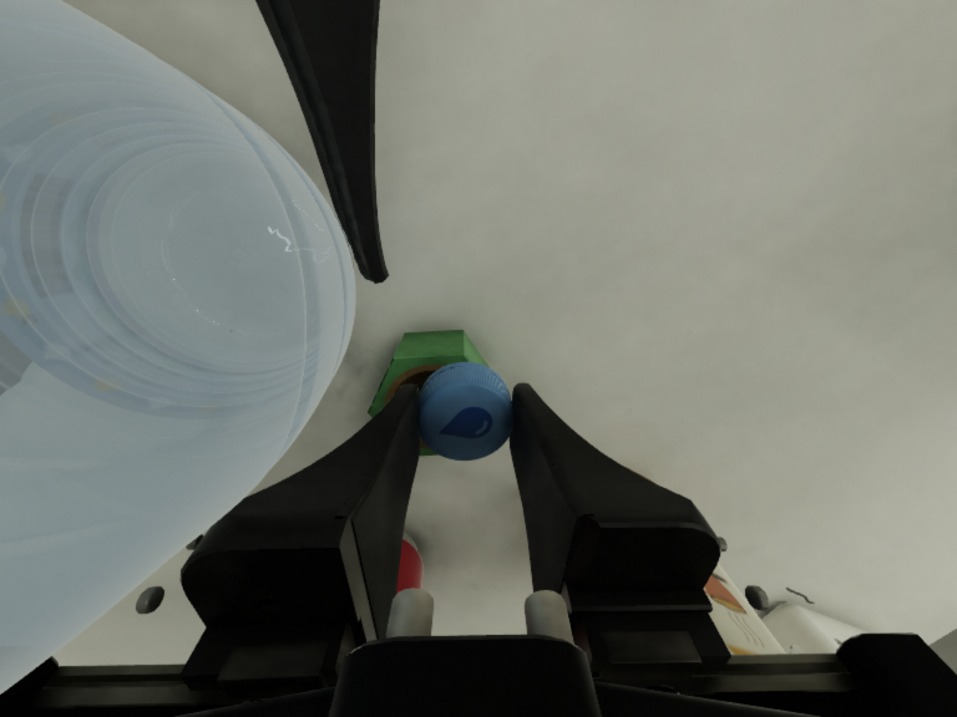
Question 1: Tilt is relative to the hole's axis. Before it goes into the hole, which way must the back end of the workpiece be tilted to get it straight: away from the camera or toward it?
The back end must be tilted 3° toward the camera.
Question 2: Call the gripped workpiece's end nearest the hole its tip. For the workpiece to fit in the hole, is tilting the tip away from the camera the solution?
Yes
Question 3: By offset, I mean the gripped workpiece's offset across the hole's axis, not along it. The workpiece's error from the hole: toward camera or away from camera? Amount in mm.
Toward camera, 8.7 mm.
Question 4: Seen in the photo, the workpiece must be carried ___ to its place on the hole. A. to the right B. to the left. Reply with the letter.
B
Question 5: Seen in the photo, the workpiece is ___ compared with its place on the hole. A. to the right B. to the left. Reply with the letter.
A
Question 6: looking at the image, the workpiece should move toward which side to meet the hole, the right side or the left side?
the left side
